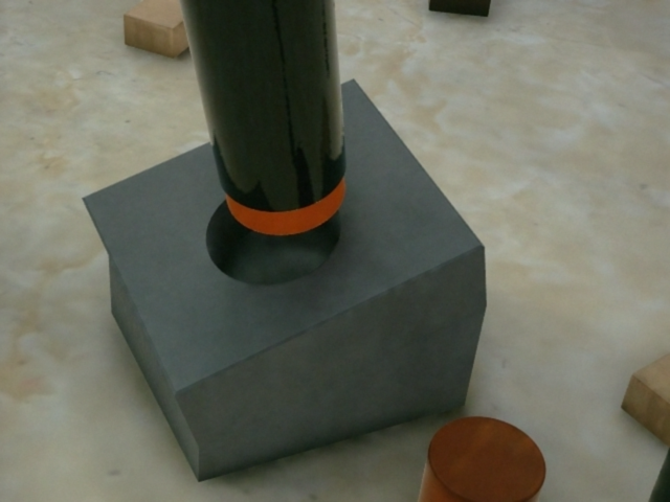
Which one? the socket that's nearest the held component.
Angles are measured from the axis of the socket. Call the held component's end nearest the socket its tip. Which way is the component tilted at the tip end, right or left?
Left
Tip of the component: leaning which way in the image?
Left
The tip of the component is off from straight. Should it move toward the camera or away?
away
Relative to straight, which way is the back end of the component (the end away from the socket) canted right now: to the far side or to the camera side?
Far side
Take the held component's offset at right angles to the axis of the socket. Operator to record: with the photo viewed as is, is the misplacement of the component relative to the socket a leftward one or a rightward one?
Rightward
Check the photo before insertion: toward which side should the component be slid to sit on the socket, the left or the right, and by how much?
The left, 5.8 mm
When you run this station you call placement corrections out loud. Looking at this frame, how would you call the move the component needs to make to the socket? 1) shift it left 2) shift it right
1
